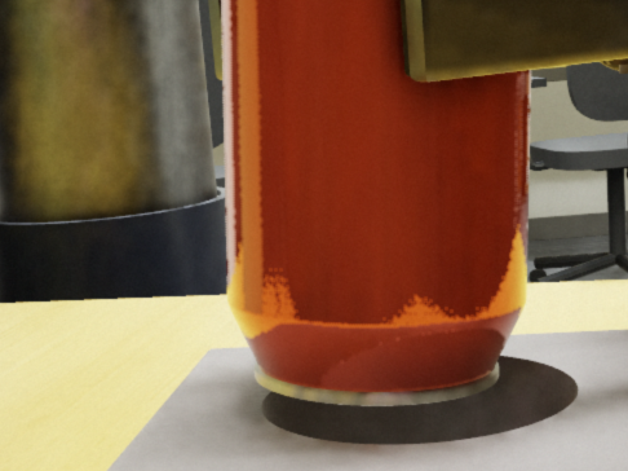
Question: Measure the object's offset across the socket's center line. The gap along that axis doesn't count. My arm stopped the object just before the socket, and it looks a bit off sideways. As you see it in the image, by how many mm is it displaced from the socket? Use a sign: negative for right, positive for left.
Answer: +8.8 mm
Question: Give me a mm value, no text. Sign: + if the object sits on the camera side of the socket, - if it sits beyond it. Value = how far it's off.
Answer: -6.5
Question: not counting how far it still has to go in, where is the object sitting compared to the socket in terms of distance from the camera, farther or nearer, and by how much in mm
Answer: farther, 6.5 mm
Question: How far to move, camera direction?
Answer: 6.5 mm toward the camera.
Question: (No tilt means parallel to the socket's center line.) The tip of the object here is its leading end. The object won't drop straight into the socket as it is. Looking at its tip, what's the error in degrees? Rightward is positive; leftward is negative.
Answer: -4°
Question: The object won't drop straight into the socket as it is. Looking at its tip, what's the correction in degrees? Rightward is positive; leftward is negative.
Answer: +4°
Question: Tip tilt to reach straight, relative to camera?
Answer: 2° away from the camera.
